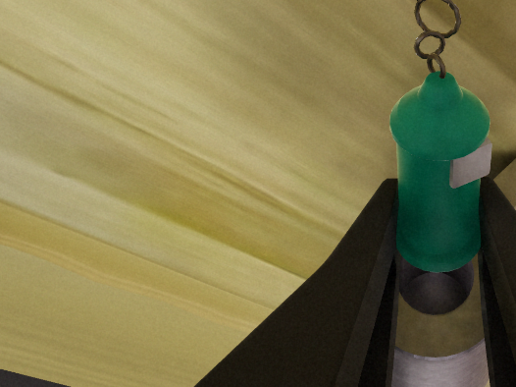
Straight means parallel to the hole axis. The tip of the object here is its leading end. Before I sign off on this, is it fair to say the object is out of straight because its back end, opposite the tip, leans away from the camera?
Yes
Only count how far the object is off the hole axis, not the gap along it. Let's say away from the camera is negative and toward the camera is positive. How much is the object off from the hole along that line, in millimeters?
+8.9 mm
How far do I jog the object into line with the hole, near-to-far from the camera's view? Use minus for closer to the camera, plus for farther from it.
+8.9 mm
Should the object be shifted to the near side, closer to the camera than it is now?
No
